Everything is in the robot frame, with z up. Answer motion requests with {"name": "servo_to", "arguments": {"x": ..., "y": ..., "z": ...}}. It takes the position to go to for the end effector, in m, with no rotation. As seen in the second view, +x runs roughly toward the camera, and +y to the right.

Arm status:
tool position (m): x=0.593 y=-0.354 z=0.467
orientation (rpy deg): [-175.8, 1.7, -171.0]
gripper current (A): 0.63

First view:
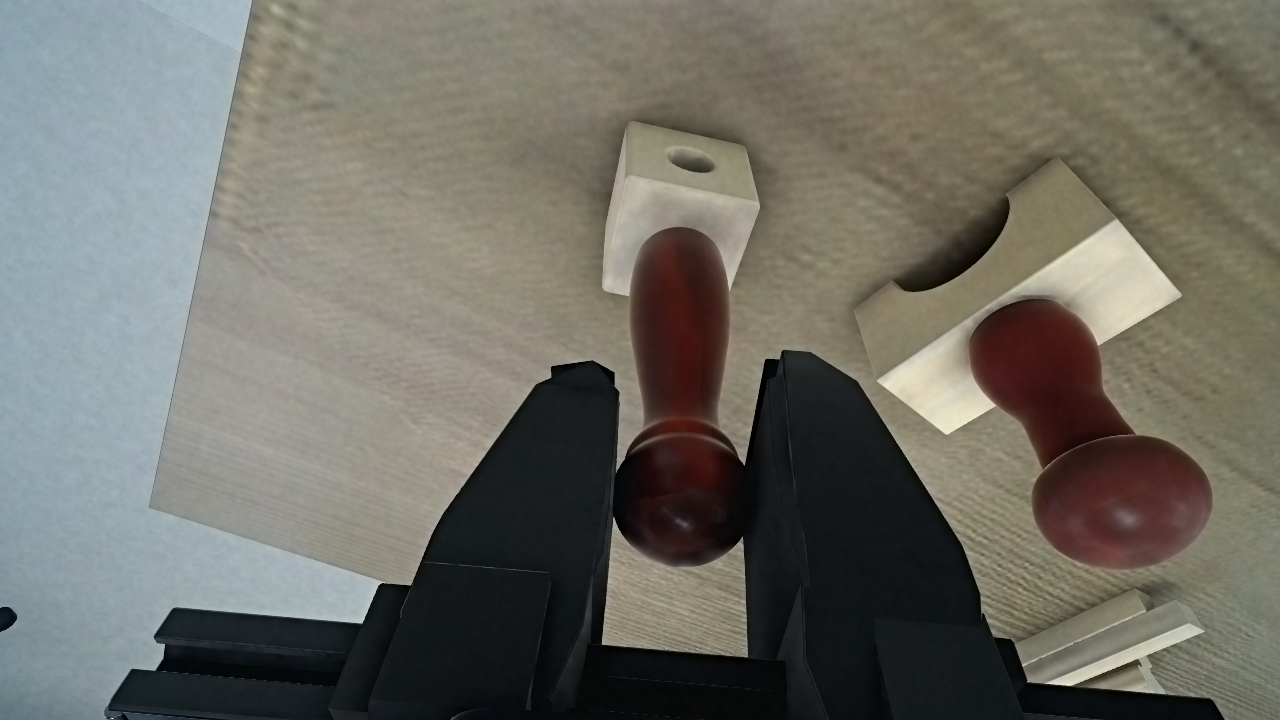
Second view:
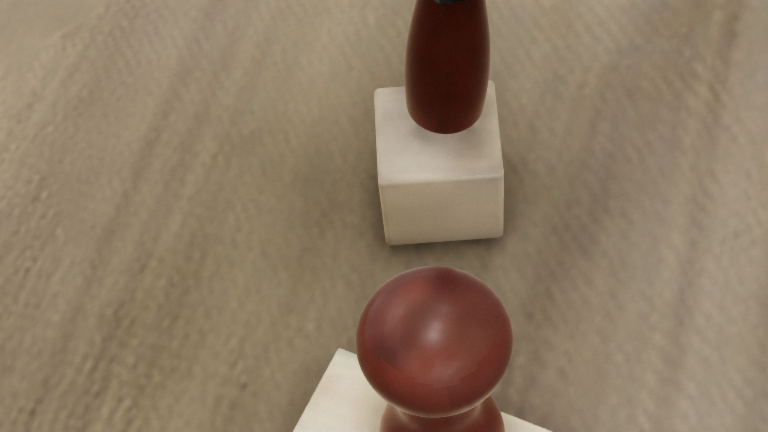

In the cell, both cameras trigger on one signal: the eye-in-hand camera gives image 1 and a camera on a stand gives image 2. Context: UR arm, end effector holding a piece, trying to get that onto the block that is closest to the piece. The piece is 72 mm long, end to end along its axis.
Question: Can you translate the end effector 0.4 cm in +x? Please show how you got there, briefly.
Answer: Now at x=0.593 y=-0.354 z=0.467
Move by x=0.004 y=0.000 z=0.000
x: 0.593 + 0.004 = 0.597
y: -0.354 + 0.000 = -0.354
z: 0.467 + 0.000 = 0.467
=> {"name": "servo_to", "arguments": {"x": 0.597, "y": -0.354, "z": 0.467}}
